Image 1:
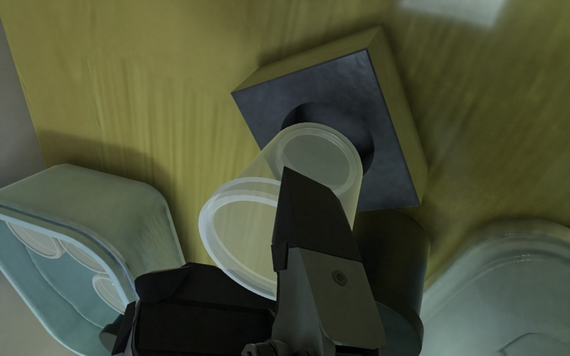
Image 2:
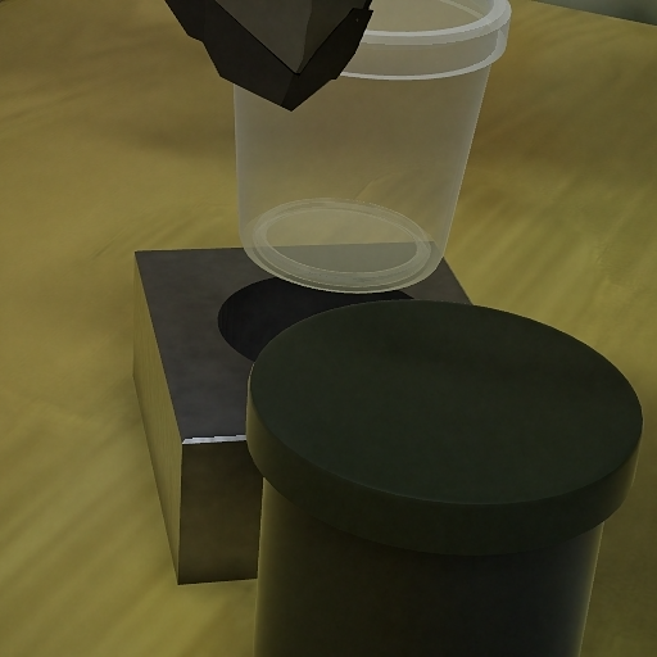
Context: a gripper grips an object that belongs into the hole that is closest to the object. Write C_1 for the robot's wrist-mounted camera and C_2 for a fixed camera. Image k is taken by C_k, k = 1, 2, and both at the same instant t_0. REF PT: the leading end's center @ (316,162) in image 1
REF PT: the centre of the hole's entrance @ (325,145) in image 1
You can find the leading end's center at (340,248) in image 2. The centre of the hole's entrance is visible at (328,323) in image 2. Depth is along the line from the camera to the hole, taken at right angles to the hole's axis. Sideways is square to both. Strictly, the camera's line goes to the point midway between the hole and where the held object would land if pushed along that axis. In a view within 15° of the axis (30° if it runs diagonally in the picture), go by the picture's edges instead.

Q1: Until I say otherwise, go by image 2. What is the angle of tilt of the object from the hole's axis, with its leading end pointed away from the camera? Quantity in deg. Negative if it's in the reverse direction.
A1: 1
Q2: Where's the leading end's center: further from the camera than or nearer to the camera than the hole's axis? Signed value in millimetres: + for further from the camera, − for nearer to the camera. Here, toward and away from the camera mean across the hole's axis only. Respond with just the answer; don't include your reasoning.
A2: 1.8
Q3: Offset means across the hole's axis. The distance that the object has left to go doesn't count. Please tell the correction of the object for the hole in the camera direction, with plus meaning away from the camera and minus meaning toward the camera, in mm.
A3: -1.8 mm
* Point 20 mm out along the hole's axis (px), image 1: (312,168)
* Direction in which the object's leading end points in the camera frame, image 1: [0.35, -0.60, 0.72]
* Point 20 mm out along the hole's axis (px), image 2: (334,241)
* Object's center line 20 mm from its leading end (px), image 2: (349,163)
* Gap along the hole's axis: 17.6 mm
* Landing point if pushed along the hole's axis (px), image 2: (335,320)
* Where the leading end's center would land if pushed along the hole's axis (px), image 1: (327,142)
